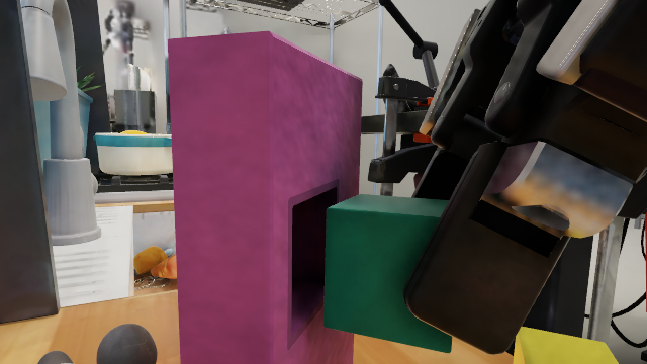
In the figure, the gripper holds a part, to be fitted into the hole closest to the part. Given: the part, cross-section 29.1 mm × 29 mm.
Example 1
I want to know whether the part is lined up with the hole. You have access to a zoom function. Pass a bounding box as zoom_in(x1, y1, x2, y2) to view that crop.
zoom_in(230, 124, 470, 364)
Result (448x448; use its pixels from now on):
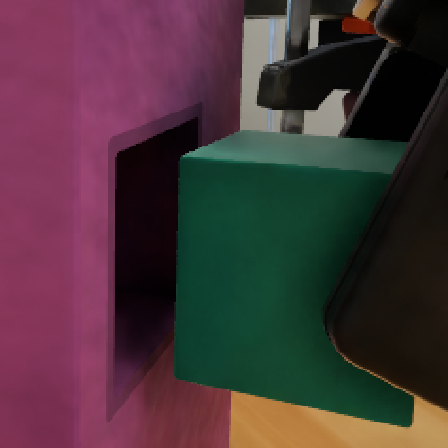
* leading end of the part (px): (210, 239)
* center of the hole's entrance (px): (161, 240)
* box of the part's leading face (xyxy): [171, 129, 240, 380]
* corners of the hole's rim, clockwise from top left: (115, 153), (198, 116), (194, 301), (113, 399)
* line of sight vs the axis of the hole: 70°
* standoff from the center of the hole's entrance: 5 mm
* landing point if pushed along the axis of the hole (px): (179, 235)

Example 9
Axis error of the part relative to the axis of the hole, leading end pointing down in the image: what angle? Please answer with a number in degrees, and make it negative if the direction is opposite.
0

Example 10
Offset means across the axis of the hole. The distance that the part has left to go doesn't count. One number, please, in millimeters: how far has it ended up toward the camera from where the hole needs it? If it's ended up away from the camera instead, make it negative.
-7 mm

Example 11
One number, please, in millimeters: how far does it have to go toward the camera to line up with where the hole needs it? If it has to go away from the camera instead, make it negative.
+7 mm

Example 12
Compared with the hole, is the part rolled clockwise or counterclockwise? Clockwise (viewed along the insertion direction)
clockwise

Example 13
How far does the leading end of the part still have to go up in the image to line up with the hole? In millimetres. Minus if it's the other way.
-1

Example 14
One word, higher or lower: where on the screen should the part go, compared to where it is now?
lower

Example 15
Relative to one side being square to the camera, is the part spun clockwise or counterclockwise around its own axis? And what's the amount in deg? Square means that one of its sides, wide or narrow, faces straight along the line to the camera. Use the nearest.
counterclockwise, 17°
